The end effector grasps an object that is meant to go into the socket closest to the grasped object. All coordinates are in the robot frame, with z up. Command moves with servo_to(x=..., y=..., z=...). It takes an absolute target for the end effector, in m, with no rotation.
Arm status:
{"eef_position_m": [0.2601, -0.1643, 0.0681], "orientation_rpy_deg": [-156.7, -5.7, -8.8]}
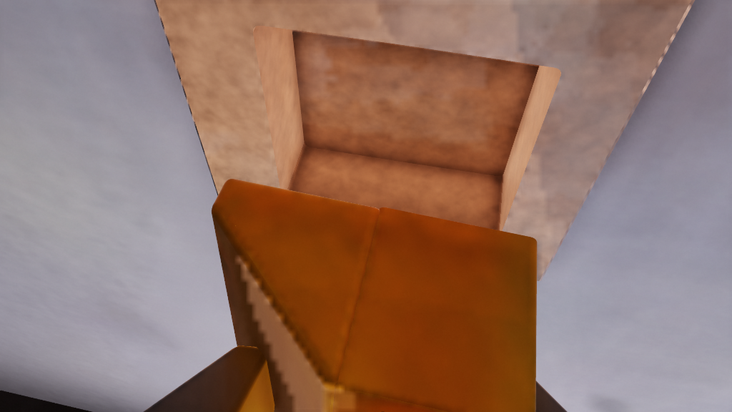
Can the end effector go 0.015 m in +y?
servo_to(x=0.2601, y=-0.1493, z=0.0681)
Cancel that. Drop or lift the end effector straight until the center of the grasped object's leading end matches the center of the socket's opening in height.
servo_to(x=0.2601, y=-0.1643, z=0.0467)
